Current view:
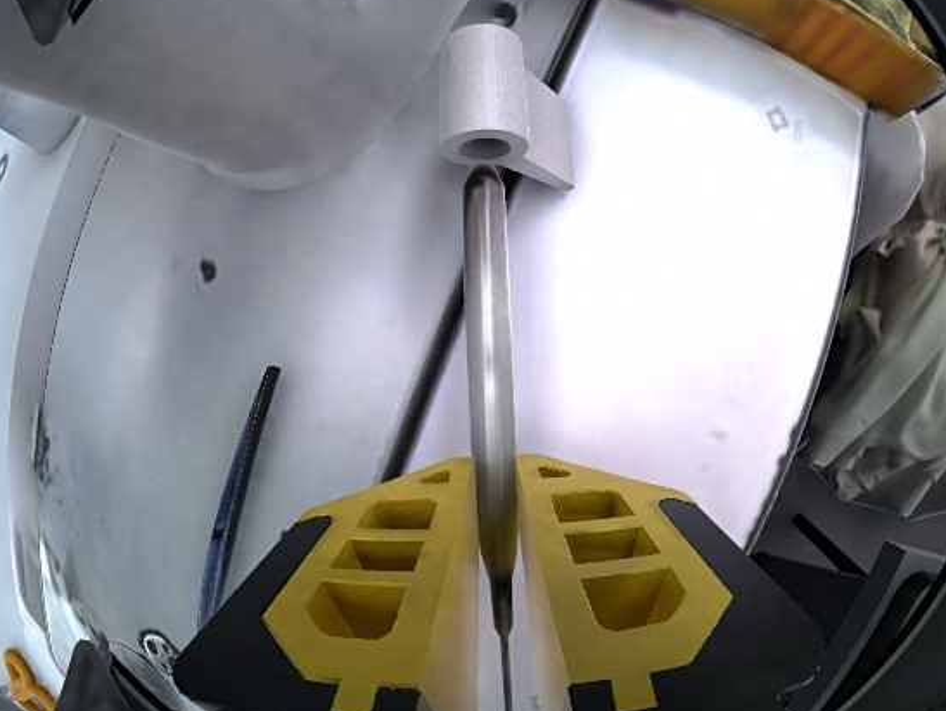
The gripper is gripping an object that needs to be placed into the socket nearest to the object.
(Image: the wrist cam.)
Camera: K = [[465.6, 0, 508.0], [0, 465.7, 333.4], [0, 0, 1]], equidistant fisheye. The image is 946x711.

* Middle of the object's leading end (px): (482,169)
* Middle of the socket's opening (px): (484,149)
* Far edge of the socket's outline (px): (485,159)
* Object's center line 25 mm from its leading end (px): (486,274)
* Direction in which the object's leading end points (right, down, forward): [-0.05, -0.99, 0.12]
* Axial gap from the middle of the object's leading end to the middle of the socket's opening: 3.2 mm
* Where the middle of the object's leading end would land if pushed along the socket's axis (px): (482,157)
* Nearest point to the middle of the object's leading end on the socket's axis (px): (485,162)

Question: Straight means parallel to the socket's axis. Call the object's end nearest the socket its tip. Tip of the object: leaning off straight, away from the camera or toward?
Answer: Away

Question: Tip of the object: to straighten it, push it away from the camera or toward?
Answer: Toward

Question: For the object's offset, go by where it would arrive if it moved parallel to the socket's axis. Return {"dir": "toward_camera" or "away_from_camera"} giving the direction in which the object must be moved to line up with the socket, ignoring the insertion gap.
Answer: {"dir": "toward_camera"}

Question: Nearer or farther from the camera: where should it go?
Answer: nearer
